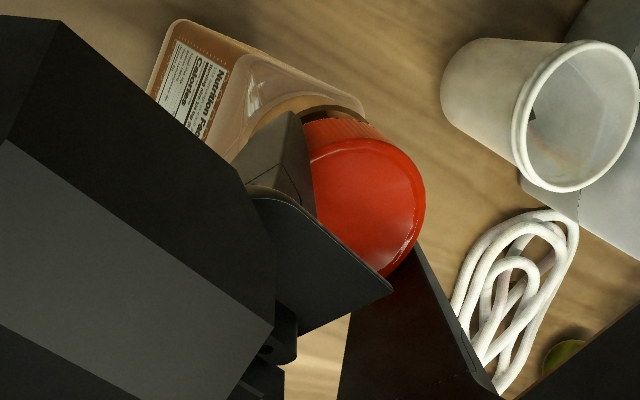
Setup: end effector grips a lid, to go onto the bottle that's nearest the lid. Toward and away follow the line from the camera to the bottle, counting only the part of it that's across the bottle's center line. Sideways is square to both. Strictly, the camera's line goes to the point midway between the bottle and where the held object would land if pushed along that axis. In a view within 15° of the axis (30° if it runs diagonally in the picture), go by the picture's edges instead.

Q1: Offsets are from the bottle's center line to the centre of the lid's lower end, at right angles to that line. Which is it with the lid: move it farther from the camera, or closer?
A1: Move it farther from the camera, 1.6 mm.
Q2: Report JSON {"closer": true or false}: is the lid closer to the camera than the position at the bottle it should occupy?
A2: {"closer": true}
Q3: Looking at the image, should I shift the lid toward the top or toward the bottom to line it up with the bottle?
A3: Shift it toward the top of the image.
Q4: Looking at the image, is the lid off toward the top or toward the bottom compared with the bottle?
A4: It's off toward the bottom of the image.
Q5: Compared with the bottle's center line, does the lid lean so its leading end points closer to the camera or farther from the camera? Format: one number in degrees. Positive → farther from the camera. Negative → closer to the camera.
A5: 1
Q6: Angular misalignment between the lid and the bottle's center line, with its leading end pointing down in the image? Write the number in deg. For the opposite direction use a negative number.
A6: -7
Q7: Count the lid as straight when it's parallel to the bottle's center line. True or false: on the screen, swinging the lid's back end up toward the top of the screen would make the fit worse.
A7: False
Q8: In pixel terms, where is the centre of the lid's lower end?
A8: [324, 197]
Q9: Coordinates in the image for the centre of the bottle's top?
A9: [323, 170]
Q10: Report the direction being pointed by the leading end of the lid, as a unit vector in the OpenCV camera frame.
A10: [-0.36, -0.44, 0.82]
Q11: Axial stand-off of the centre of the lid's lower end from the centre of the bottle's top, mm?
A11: 10.4 mm
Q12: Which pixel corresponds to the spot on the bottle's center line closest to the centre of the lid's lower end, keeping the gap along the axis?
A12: [341, 183]
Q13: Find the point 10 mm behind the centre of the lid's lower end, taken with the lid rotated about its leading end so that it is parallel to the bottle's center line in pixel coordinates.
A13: [343, 212]
